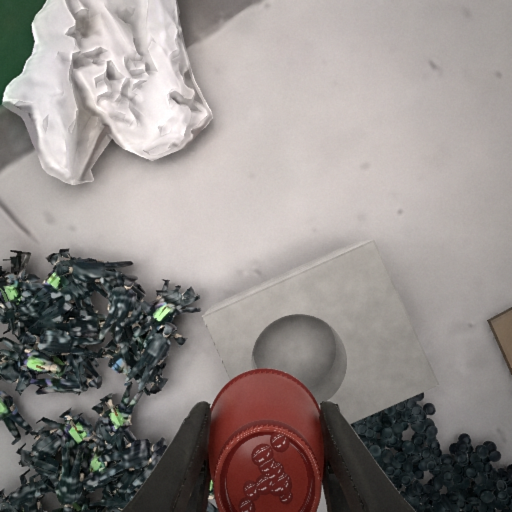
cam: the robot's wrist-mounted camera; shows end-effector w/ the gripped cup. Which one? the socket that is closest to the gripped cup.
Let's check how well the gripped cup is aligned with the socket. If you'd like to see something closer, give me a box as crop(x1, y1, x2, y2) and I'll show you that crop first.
crop(150, 222, 440, 512)
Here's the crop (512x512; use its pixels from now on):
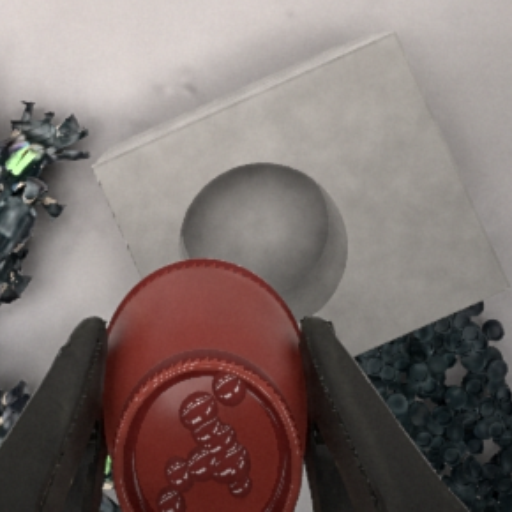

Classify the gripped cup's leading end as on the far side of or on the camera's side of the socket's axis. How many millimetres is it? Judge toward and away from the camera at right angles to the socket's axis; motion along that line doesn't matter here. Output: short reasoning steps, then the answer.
Leading end at (203, 365), socket at (263, 247)
Gap along the axis ≈ 34.3 mm
Pushed straight in, it lands at (201, 286)
Its miss has a component of 28.6 px away from the camera
Scale that way ≈ 3.95 px/mm
Offset = 28.6 / 3.95 = 7.2 mm
Answer: Far side, 7.2 mm

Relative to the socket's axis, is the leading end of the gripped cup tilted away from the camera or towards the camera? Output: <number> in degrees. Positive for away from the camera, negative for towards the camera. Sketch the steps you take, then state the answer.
If it were straight, the gripped cup would be seen about 30° from end-on
It's seen about 20° from end-on
Its back end leans 30 - 20 = 10° towards the camera, so its leading end points away from the camera
Answer: +10

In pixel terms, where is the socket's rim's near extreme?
(248, 163)

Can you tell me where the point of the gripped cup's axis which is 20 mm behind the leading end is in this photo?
(205, 418)

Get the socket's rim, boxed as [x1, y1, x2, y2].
[179, 162, 347, 331]

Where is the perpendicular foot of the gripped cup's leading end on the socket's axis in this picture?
(287, 312)

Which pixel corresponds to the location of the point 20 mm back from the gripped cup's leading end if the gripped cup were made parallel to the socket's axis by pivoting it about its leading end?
(205, 443)
